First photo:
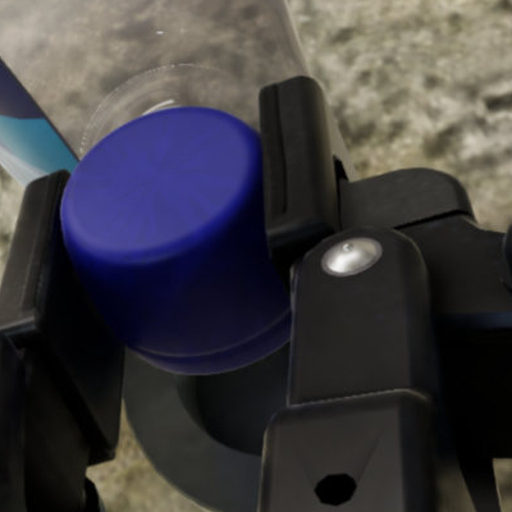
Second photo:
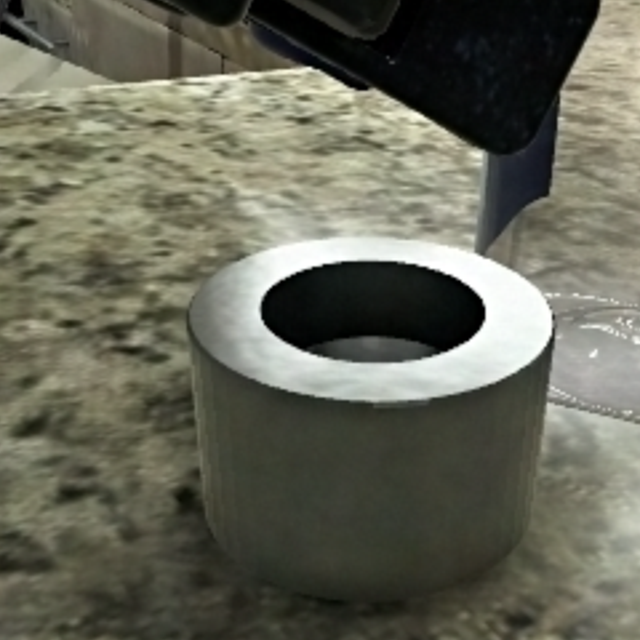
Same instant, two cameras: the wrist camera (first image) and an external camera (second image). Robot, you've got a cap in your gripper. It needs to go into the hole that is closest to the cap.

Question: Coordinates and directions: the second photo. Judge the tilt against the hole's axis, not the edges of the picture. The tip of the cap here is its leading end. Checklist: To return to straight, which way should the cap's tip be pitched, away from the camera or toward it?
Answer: The tip should be pitched 7° away from the camera.
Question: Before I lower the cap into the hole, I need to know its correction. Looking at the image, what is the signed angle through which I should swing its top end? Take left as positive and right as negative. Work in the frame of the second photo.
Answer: 14°
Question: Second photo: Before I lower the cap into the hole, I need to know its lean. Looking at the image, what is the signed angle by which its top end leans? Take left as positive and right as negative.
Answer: -14°
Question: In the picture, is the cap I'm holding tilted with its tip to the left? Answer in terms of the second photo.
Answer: Yes
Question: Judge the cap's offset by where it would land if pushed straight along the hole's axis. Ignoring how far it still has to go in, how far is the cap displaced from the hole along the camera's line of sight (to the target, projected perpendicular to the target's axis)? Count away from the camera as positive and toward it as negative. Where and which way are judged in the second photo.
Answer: -1.1 mm
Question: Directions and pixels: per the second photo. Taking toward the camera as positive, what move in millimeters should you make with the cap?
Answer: -1.1 mm
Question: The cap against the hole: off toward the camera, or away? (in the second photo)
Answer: toward the camera
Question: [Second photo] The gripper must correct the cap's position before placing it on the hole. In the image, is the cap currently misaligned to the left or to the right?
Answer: To the left
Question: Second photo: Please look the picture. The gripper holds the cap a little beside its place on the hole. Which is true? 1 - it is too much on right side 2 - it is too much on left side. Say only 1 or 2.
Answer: 2
